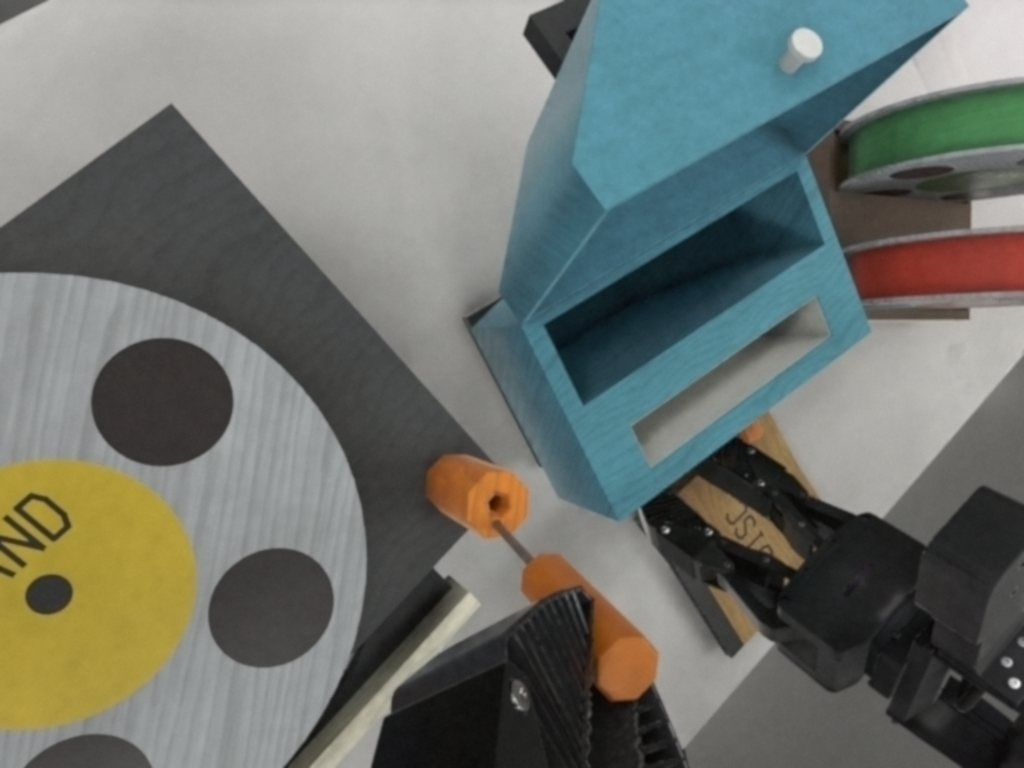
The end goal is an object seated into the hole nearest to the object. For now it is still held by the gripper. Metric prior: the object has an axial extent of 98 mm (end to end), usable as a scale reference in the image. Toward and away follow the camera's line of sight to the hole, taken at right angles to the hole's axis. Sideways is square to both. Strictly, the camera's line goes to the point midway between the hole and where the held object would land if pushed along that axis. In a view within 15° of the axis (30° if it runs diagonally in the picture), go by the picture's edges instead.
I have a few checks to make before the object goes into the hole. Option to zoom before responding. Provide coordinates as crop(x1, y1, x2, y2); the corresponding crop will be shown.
crop(460, 480, 570, 590)
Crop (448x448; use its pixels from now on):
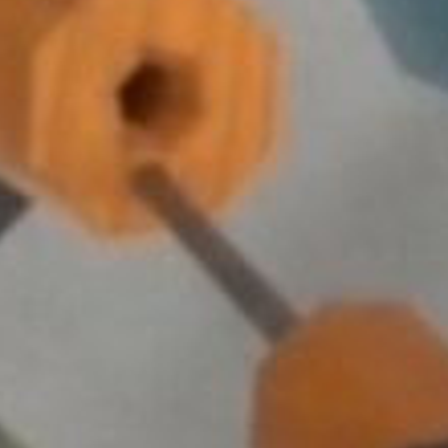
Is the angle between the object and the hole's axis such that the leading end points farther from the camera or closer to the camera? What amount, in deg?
Farther, 3.4 degrees
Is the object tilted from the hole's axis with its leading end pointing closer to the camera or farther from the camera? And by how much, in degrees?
Farther, 3.4 degrees
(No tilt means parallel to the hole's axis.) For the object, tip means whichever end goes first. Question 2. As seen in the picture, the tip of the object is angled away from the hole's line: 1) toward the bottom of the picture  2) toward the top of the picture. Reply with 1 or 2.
2
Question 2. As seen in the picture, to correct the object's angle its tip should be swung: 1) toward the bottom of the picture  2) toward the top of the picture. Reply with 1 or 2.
1
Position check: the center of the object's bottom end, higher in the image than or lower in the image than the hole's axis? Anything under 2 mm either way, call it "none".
Lower
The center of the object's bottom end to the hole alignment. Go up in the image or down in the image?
Up
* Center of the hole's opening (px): (157, 101)
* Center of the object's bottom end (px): (144, 175)
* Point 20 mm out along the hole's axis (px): (262, 152)
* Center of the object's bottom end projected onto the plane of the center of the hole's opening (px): (138, 172)
